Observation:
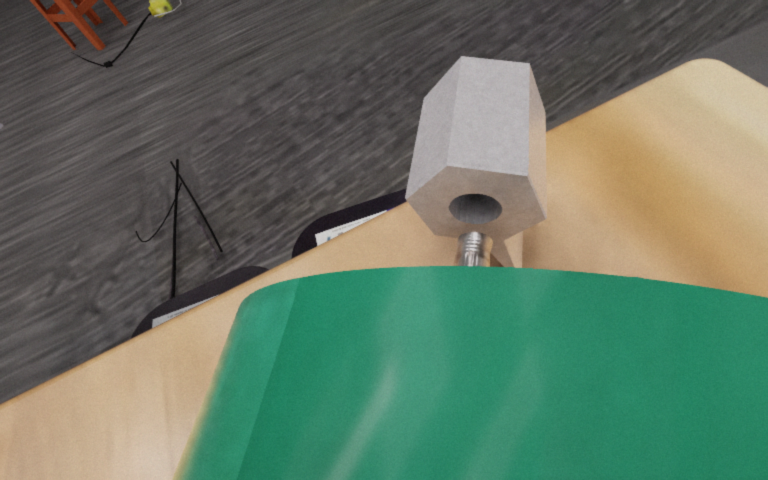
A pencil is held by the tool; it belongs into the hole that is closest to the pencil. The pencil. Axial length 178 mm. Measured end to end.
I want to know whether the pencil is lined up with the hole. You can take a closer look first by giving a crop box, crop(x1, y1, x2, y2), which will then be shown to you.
crop(420, 170, 530, 280)
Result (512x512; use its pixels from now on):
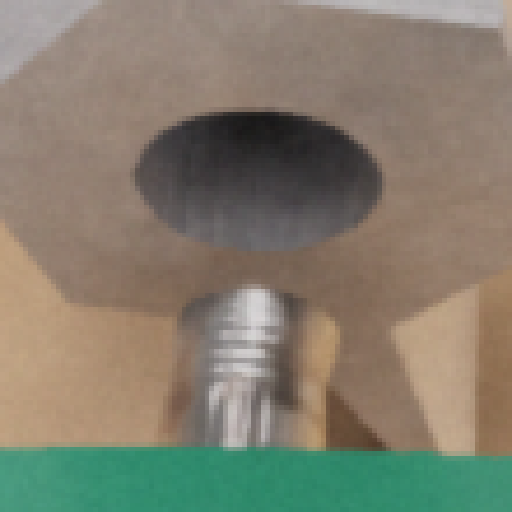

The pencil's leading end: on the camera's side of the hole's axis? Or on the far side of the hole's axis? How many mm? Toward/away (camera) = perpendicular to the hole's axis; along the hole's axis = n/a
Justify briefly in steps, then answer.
Leading end at [255, 331], hole at [254, 183]
Gap along the axis ≈ 7.7 mm
Pushed straight in, it lands at [266, 203]
Its miss has a component of 18.7 px away from the camera
Scale that way ≈ 11.3 px/mm
Offset = 18.7 / 11.3 = 1.7 mm
So: Far side, 1.7 mm

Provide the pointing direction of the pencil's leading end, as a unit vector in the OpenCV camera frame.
[0.19, -0.85, 0.49]

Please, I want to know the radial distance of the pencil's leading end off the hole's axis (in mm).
1.8 mm
